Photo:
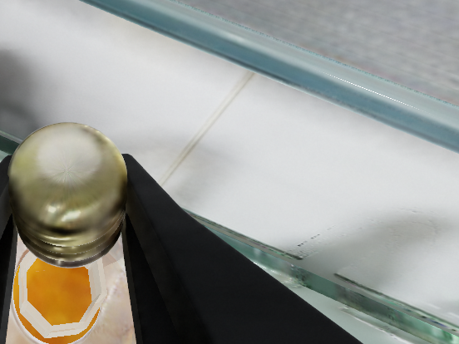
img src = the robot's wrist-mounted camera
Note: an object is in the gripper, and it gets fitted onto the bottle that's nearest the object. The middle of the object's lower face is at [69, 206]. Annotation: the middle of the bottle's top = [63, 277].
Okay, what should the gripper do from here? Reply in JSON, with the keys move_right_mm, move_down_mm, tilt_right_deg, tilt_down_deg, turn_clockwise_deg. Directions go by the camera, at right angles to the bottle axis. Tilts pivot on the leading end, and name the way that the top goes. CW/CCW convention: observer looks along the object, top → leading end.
{"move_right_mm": 0.0, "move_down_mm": 13.7, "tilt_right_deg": 8, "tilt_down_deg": 5, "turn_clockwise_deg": 0}
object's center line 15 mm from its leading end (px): [69, 179]
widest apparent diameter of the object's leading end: 112 px
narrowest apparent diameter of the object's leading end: 110 px
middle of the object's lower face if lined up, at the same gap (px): [70, 266]
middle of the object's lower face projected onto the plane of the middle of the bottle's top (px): [63, 221]
